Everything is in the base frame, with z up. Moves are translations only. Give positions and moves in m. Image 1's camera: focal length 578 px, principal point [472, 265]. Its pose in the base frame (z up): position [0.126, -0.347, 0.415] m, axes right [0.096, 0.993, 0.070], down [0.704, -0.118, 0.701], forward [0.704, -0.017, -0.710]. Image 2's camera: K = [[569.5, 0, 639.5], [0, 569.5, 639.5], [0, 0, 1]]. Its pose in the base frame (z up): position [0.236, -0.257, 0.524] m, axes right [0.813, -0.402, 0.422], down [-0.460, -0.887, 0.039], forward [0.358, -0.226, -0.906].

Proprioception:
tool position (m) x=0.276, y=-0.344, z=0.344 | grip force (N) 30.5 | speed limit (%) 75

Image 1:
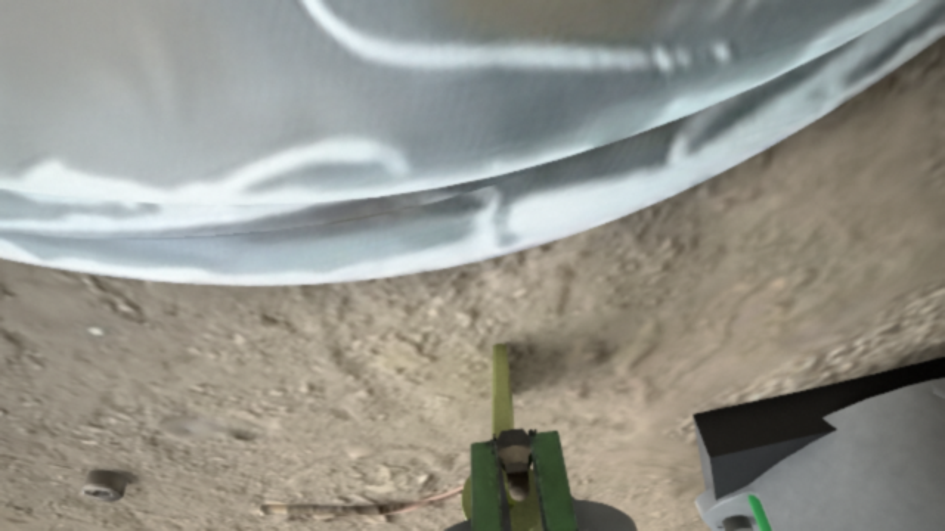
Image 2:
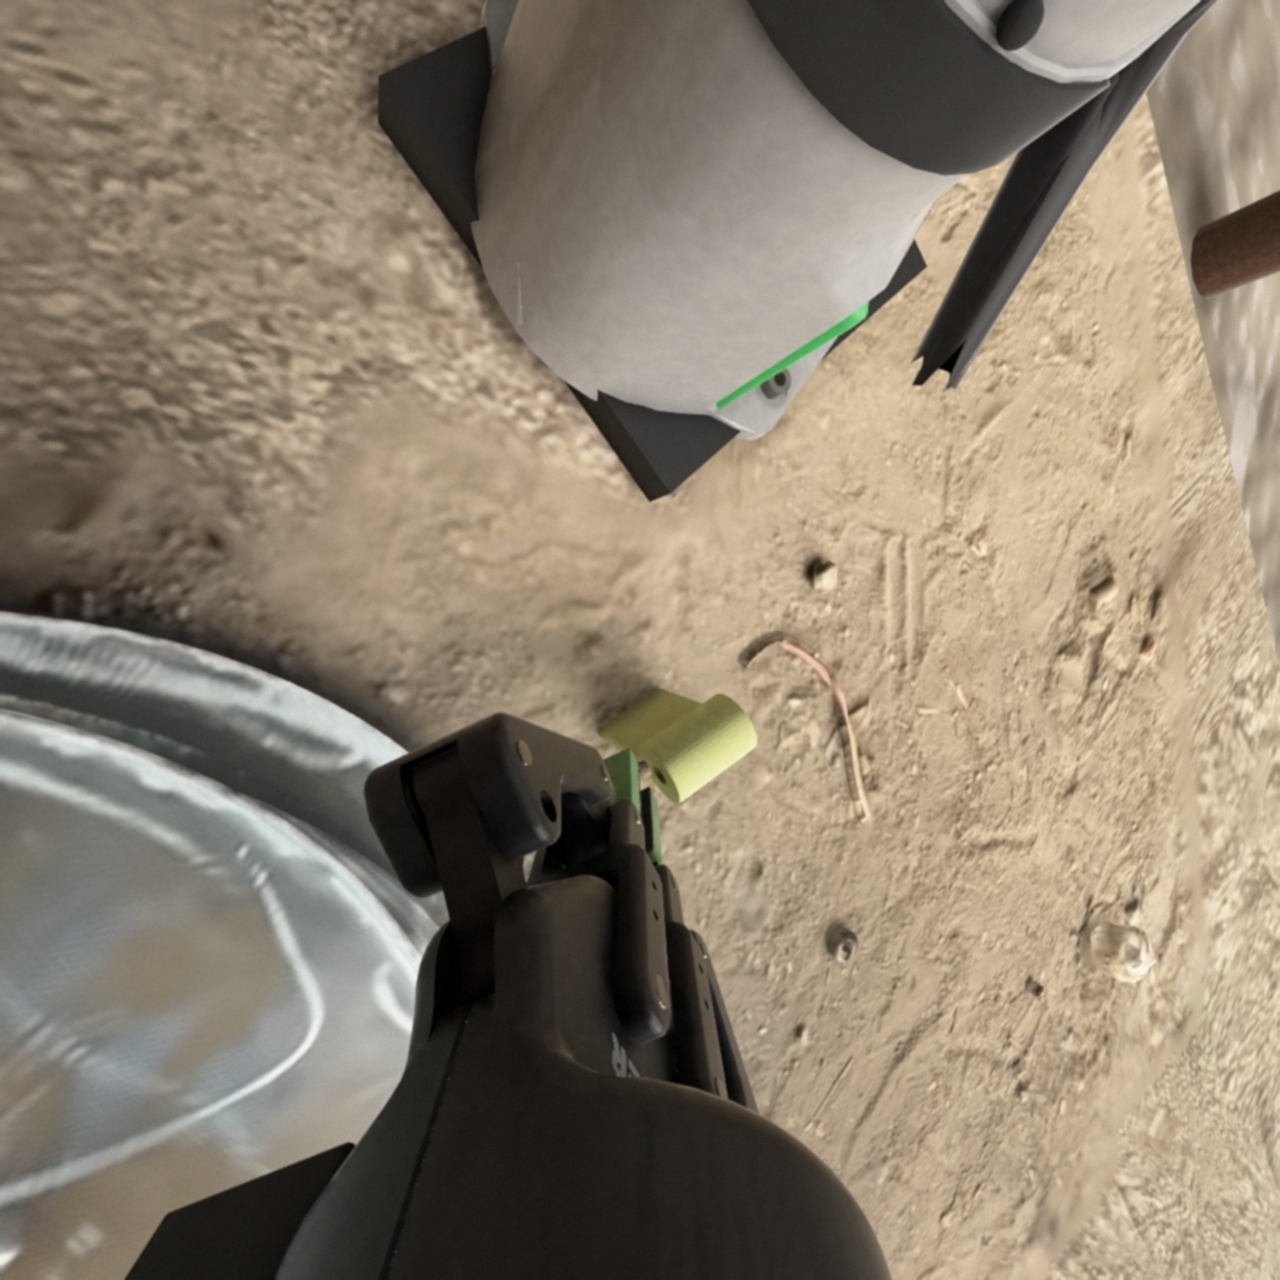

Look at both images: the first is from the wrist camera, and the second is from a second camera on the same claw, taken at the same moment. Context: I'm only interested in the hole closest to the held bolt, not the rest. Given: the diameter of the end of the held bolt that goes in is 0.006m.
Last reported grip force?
30.5 N
